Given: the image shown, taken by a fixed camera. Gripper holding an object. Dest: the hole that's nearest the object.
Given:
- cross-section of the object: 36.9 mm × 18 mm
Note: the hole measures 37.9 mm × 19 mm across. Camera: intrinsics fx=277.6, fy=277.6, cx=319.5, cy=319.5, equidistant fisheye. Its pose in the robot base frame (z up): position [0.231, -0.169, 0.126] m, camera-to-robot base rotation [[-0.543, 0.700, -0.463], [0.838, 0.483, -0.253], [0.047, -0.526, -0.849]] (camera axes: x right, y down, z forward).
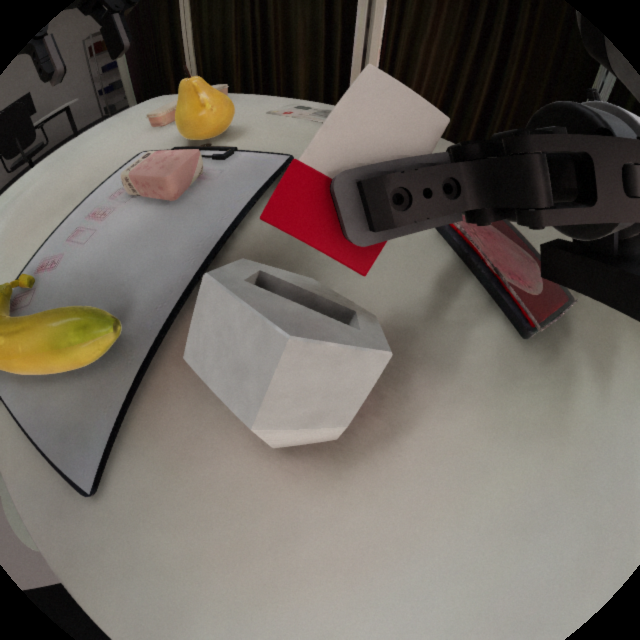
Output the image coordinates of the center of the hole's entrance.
(305, 297)
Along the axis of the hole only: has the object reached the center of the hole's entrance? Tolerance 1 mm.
No
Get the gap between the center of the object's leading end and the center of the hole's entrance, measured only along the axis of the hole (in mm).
16 mm
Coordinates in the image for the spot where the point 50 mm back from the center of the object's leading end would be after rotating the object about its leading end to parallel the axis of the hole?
(373, 113)
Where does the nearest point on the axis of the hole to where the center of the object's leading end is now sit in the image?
(325, 251)
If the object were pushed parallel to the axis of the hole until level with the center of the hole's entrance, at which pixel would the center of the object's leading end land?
(293, 288)
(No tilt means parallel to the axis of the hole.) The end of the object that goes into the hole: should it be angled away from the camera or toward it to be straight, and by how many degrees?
Away from the camera, 2°
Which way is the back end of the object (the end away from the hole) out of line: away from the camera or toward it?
Away from the camera
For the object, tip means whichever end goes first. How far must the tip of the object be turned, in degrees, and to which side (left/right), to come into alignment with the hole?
6 degrees, right
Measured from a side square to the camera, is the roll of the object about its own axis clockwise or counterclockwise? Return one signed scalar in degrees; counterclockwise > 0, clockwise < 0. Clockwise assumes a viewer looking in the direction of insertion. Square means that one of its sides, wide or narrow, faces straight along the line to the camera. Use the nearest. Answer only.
6
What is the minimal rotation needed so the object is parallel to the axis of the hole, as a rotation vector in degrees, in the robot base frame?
[4, 4, 4]
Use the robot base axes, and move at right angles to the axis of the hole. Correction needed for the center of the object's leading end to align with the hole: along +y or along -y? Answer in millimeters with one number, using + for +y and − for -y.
6
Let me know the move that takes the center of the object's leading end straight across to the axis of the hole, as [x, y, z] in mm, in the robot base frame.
[1.4, 5.9, 1.3]
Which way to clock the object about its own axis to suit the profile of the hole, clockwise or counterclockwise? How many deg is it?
Clockwise, 8 degrees
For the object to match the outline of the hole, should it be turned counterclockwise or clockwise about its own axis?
Clockwise
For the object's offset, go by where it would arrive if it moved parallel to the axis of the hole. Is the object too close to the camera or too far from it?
Too far
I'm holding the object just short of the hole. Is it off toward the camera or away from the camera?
It's off away from the camera.
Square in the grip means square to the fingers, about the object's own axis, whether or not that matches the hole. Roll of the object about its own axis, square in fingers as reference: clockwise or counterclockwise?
Clockwise
